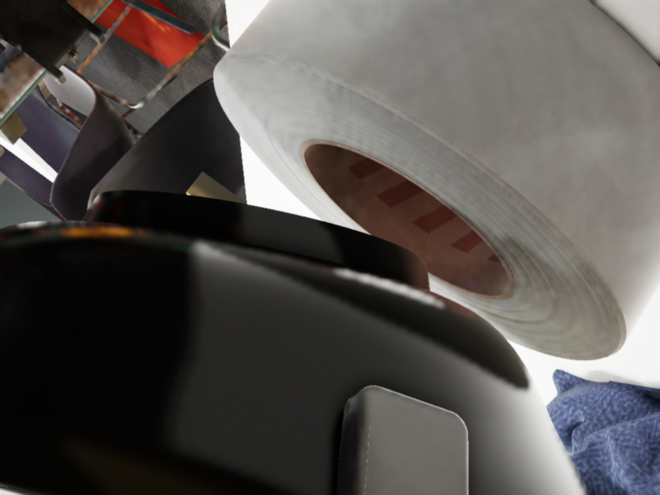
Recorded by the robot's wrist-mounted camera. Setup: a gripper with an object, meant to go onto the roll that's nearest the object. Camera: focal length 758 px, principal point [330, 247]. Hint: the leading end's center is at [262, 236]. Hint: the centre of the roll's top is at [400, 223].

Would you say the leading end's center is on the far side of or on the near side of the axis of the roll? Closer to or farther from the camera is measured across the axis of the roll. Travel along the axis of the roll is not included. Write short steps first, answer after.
Leading end at [262, 236], roll at [400, 223]
Gap along the axis ≈ 30.5 mm
Pushed straight on, it lands at [323, 156]
Its miss has a component of 7.6 px to the near side
Scale that way ≈ 0.89 px/mm
Offset = 7.6 / 0.89 = 8.5 mm
Answer: near side

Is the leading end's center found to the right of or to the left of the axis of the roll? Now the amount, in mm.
left, 31.0 mm

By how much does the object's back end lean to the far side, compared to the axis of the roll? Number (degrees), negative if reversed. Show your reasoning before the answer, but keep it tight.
If it were straight, the object would be seen about 82° from end-on
It's seen about 82° from end-on
Its back end leans 82 - 82 = 0°
Answer: 0

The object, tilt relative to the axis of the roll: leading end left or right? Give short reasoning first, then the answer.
Leading end at [262, 236]
50 mm back along its center line: [227, 408]
If it were straight, that would be at [155, 377]
The difference has a component of 75.7 px right
At about 3.56 px/mm, that's 75.7 / 3.56 = 21.3 mm
Its back end leans asin(21.3 / 50) = 25° that way, so its leading end points left
Answer: left

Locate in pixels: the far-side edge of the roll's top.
[362, 254]

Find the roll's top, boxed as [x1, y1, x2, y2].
[212, 59, 622, 361]

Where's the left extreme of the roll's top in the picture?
[210, 81]

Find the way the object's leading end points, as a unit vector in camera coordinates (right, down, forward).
[0.19, -0.97, 0.15]

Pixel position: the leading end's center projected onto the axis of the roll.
[344, 301]
